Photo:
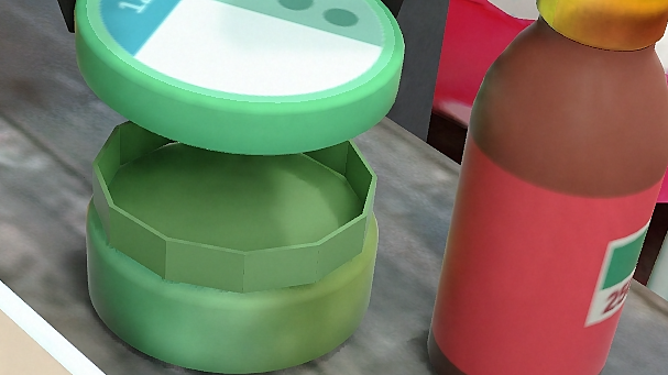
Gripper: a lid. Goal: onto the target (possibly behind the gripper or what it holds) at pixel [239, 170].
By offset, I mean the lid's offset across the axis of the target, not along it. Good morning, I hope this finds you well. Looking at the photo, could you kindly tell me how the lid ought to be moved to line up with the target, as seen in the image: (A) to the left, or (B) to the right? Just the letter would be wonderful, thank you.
B
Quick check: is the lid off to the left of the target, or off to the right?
It's off to the left.
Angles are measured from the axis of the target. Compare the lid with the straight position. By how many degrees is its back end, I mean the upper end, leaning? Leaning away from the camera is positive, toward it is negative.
-3°
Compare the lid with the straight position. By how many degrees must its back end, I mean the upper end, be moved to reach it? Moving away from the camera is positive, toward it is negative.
+3°
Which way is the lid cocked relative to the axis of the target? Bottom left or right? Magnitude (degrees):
1° left
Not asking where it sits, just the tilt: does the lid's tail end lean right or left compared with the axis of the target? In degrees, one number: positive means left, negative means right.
-1
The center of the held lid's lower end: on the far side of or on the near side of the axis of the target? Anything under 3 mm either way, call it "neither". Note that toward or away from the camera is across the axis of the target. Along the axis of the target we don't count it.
Far side
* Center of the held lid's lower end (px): (242, 66)
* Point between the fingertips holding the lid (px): (237, 34)
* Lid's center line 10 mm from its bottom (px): (244, 35)
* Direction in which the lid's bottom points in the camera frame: [-0.23, 0.72, 0.65]
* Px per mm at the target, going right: 3.5
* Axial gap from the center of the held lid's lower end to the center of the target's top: 30 mm
